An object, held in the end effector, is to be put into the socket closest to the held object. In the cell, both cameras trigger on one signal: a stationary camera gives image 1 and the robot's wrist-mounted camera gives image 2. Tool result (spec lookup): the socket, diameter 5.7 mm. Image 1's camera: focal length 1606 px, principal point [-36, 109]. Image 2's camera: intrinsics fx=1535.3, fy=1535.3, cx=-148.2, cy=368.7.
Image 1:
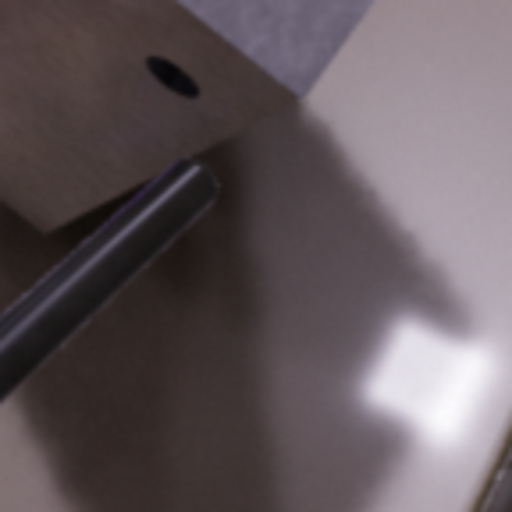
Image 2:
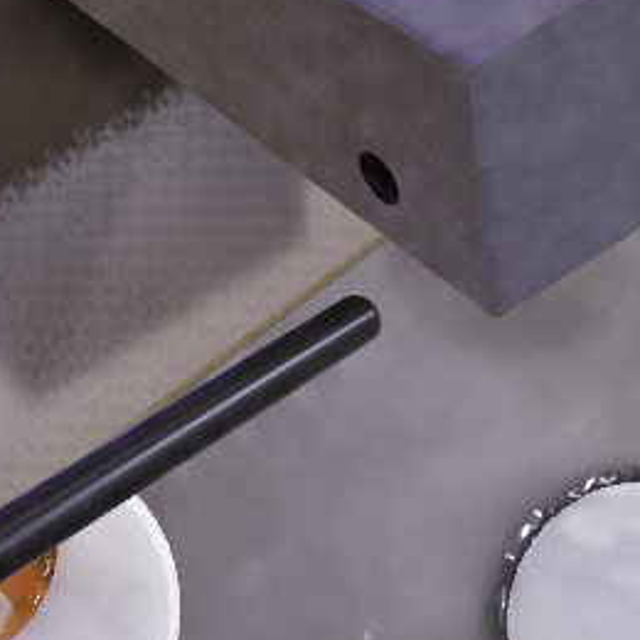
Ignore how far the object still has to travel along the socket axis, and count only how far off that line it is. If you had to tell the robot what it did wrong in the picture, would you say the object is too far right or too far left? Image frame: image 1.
I'd say it's too far right.
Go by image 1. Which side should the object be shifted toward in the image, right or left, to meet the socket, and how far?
Left, 7 mm
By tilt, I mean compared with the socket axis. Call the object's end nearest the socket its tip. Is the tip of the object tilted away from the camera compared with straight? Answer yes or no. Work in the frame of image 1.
yes
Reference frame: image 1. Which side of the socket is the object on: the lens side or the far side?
the lens side
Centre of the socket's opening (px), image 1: [172, 77]
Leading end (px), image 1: [201, 174]
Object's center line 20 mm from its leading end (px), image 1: [37, 326]
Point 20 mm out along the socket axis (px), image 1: [41, 252]
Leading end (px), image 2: [367, 313]
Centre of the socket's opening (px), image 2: [378, 178]
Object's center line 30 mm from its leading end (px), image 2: [109, 476]
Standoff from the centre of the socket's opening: 8 mm
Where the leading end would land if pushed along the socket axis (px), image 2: [442, 266]
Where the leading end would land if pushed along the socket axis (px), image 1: [255, 100]
